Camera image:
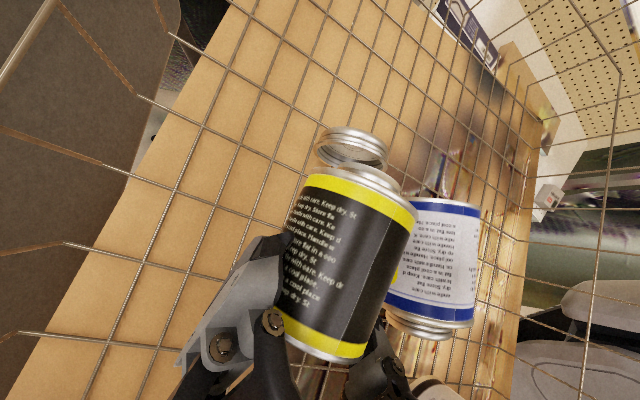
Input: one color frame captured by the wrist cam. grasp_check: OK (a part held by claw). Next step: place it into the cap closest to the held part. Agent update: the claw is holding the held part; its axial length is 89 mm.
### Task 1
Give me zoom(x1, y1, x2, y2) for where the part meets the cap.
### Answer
zoom(230, 60, 570, 400)
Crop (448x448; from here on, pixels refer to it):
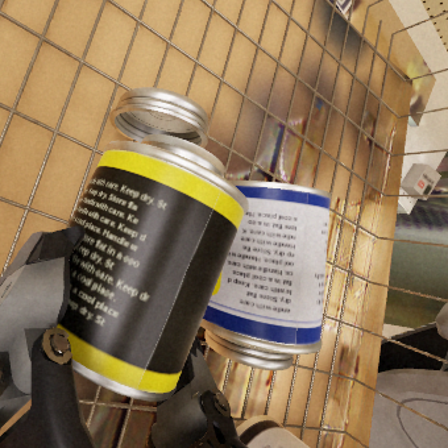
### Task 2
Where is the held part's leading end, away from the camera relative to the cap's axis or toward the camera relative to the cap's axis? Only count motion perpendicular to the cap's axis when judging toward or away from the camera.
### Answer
toward
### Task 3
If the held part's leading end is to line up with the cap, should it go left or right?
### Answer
left
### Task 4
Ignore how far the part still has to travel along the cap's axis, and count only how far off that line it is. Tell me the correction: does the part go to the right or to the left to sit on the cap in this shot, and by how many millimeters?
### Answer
To the left, 14.7 millimeters
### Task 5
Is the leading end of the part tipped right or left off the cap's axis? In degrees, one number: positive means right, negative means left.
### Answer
8
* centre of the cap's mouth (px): [156, 133]
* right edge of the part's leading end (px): [223, 174]
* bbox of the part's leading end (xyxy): [143, 134, 225, 177]
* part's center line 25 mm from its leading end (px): [160, 205]
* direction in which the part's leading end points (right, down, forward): [0.43, -0.89, 0.16]
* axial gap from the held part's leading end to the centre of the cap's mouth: 9.7 mm
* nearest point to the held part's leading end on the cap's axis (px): [151, 151]
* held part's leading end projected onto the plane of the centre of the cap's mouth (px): [187, 138]
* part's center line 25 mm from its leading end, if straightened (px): [168, 208]
